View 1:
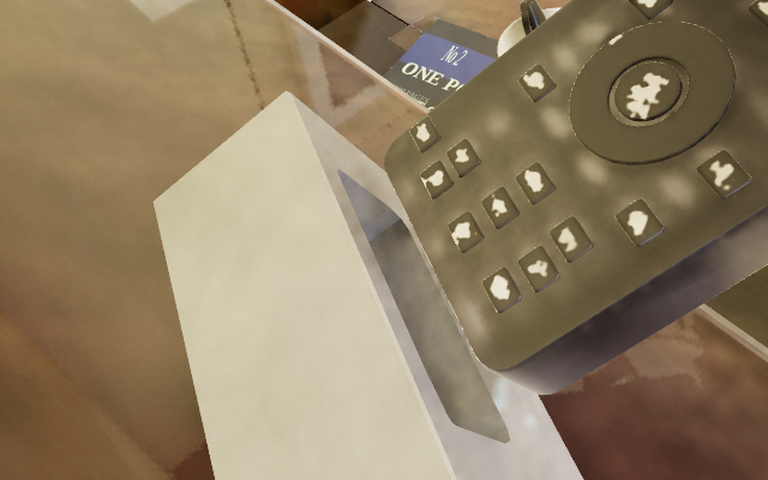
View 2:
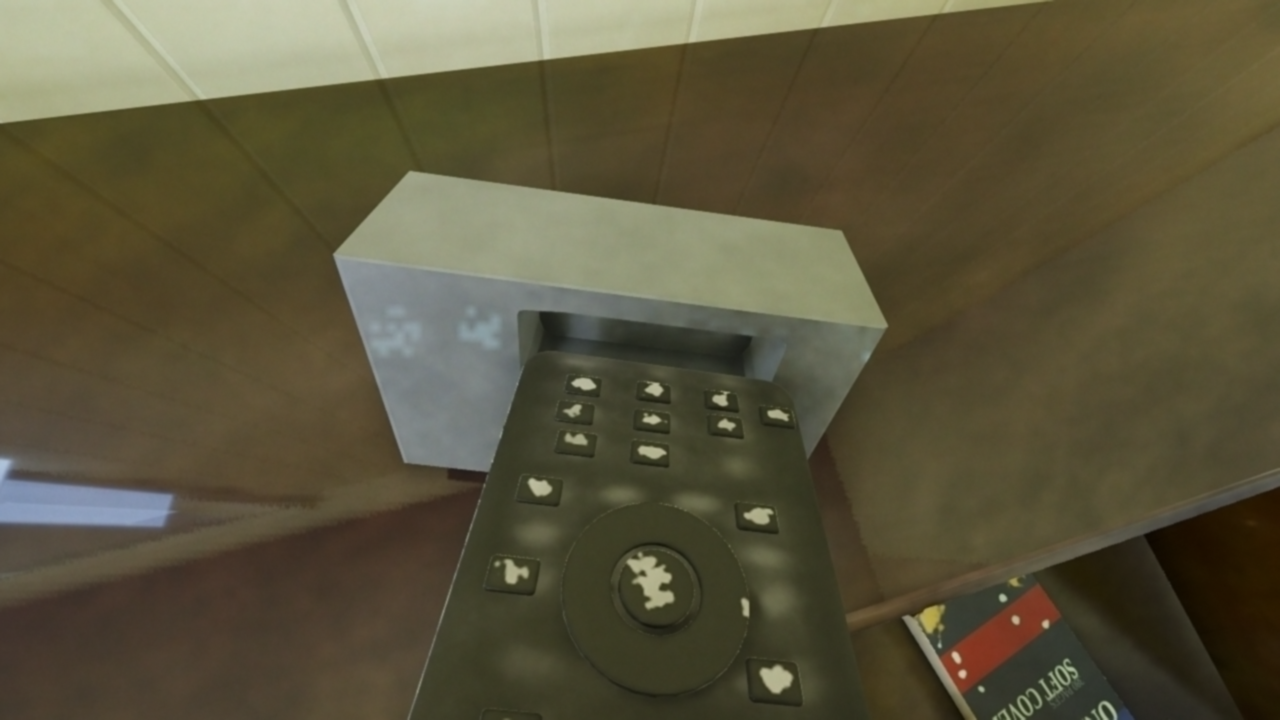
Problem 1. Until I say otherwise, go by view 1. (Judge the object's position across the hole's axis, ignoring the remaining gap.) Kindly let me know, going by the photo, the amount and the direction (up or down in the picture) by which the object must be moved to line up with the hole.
Down, 1 mm

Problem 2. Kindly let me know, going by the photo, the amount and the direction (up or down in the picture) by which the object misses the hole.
Up, 1 mm

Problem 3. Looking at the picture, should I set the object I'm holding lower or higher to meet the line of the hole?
lower

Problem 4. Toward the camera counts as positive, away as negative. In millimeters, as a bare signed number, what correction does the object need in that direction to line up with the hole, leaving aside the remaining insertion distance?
3

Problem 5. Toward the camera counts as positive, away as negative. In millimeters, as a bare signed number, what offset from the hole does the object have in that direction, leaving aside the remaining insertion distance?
-3
